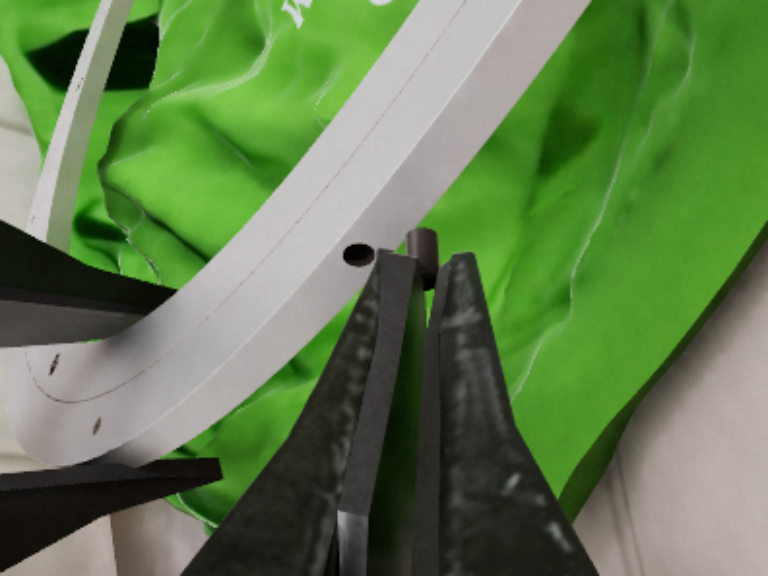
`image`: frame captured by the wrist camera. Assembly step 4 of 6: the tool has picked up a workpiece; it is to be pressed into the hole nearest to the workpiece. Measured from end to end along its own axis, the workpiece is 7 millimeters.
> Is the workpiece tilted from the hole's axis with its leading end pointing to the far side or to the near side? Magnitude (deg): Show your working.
If it were straight, the workpiece would be seen about 43° from end-on
It's seen about 56° from end-on
Its rear end leans 56 - 43 = 13° to the far side, so its leading end points to the near side
Final answer: Near side, 13°
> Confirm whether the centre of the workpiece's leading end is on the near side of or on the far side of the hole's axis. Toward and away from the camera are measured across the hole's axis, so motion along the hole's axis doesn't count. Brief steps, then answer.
Leading end at [421, 236], hole at [359, 255]
Gap along the axis ≈ 4.0 mm
Pushed straight in, it lands at [419, 216]
Its miss has a component of 34.9 px to the near side
Scale that way ≈ 5.48 px/mm
Offset = 34.9 / 5.48 = 6.4 mm
Final answer: Near side
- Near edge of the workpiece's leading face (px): [421, 227]
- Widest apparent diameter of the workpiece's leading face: 32 px
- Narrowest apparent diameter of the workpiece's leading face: 18 px
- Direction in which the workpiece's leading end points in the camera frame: [-0.06, -0.85, 0.53]
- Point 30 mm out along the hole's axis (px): [366, 432]
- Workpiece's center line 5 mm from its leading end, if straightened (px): [424, 263]
